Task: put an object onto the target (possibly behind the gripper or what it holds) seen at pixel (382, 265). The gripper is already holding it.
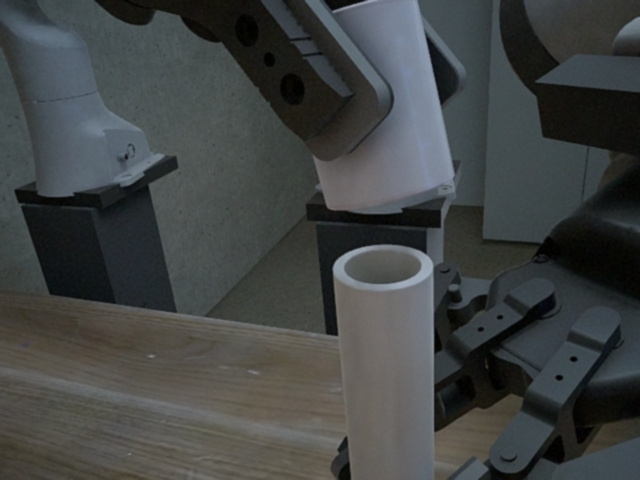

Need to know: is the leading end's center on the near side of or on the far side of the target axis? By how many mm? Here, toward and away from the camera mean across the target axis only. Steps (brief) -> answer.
Leading end at (389, 191), target at (382, 265)
Gap along the axis ≈ 19.1 mm
Pushed straight on, it lands at (391, 257)
Its miss has a component of 7.7 px to the far side
Scale that way ≈ 1.65 px/mm
Offset = 7.7 / 1.65 = 4.7 mm
So: 4.7 mm to the far side
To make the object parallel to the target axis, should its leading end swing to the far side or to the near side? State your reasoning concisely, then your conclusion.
If it were straight, the object would be seen about 71° from end-on
It's seen about 81° from end-on
Its top leans 81 - 71 = 10° to the far side, so its leading end points to the near side
So: far side
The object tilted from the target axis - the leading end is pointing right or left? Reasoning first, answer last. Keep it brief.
Leading end at (389, 191)
30 mm back along its center line: (361, 76)
If it were straight, that would be at (385, 72)
The difference has a component of 24.3 px left
At about 4.12 px/mm, that's 24.3 / 4.12 = 5.9 mm
Its top leans asin(5.9 / 30) = 11° that way, so its leading end points right
So: right
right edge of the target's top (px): (433, 263)
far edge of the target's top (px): (382, 243)
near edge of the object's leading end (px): (388, 203)
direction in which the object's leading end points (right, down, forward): [0.26, 0.94, 0.20]
